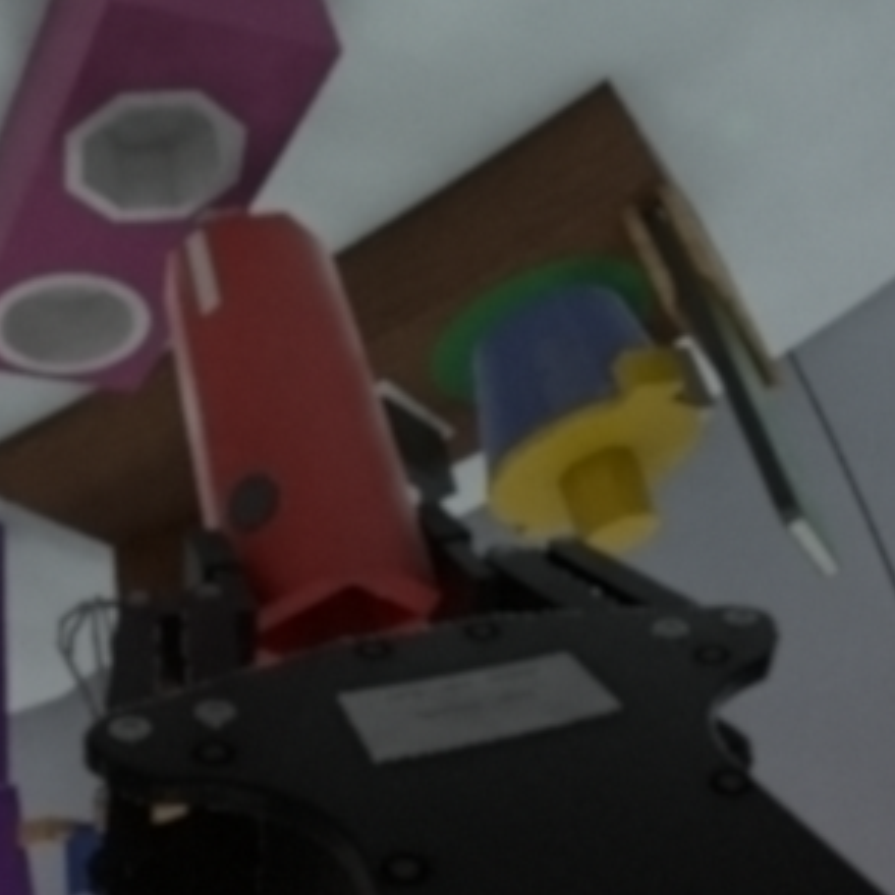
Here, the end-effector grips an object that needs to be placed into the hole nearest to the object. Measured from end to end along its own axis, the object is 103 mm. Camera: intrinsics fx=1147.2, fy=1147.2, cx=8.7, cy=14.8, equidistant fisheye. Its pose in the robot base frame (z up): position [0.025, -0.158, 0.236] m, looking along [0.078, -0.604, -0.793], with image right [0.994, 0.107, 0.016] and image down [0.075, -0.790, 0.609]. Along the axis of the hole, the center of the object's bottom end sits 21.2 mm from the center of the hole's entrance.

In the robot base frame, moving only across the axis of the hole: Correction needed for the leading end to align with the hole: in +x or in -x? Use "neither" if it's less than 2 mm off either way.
-x

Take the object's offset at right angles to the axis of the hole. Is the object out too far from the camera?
Yes

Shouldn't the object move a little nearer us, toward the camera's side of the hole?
Yes

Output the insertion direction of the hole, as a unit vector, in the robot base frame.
[0.00, 0.00, -1.00]

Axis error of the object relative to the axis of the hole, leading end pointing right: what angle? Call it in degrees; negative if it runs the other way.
-2

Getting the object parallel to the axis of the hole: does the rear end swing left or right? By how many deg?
left, 2°

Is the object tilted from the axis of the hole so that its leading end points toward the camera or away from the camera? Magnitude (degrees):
away, 6°

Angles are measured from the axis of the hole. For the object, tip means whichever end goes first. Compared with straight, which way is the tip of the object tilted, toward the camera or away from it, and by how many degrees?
Away from the camera, 6°

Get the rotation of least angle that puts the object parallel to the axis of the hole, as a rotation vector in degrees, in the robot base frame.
[6, 0, 0]

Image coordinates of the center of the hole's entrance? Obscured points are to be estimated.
(154, 159)

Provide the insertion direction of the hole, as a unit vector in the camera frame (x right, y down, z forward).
[-0.02, -0.61, 0.79]

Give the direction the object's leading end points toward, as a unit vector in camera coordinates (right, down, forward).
[-0.03, -0.52, 0.86]

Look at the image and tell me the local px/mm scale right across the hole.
4.2

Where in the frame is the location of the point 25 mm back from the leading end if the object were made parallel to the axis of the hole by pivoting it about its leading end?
(250, 312)
